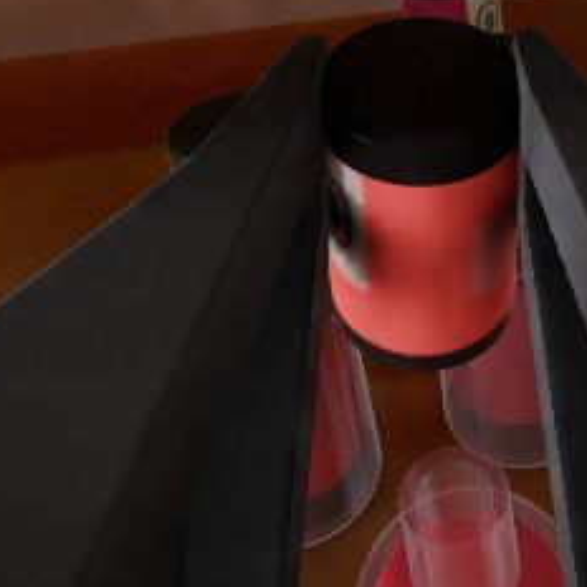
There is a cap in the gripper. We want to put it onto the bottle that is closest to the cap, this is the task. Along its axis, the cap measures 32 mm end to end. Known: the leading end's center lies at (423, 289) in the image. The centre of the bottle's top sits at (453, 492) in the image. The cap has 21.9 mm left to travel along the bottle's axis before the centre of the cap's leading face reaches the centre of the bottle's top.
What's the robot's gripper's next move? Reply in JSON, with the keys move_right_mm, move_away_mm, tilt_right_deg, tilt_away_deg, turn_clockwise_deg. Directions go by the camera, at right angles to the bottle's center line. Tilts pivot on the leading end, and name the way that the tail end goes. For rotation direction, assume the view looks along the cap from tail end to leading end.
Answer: {"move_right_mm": -0.1, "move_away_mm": -7.6, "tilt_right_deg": -6, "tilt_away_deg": 10, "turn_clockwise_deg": 0}
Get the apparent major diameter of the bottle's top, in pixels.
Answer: 113 px
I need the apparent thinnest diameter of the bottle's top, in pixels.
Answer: 98 px
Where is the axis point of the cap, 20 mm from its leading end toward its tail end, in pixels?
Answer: (421, 158)
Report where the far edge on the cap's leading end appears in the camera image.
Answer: (414, 220)
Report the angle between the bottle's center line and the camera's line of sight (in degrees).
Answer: 42°
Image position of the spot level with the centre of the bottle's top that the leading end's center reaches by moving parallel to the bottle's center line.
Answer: (446, 439)
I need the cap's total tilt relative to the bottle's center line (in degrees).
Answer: 12°
